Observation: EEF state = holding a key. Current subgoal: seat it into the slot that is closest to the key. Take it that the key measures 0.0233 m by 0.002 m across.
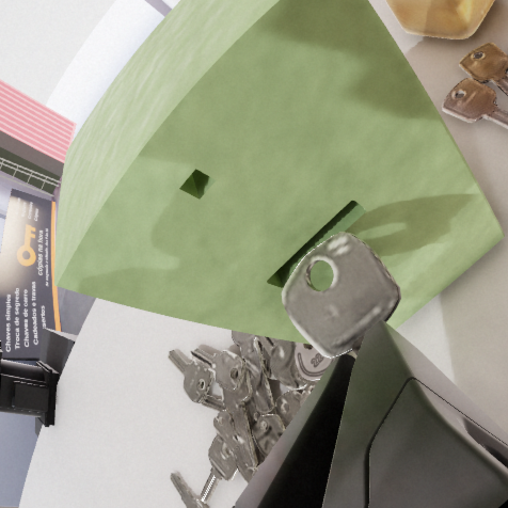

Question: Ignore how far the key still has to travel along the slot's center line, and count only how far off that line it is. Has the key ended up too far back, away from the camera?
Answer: No

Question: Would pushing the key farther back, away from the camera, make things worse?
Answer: No

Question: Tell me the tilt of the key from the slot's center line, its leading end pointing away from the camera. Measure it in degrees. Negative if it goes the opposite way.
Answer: -13.9

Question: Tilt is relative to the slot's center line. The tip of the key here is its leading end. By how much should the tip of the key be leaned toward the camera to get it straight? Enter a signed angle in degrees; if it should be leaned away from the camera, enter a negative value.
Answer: -13.9°

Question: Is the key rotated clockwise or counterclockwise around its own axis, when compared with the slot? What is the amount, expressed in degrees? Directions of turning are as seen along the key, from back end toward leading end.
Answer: counterclockwise, 1.3°

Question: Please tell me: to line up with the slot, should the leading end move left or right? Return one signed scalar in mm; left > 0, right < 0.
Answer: -2.6

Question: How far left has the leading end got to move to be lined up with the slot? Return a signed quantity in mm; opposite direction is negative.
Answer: -2.6

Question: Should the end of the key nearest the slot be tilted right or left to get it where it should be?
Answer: right

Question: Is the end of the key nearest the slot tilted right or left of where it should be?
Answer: left

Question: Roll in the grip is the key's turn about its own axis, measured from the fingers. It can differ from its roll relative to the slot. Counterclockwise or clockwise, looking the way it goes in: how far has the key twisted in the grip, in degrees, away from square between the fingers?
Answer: clockwise, 2.4 degrees
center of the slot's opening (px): (315, 246)
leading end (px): (306, 256)
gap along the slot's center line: 3.6 mm
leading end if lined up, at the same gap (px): (322, 258)
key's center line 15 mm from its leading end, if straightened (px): (338, 311)
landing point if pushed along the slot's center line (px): (300, 244)
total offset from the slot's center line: 4.5 mm
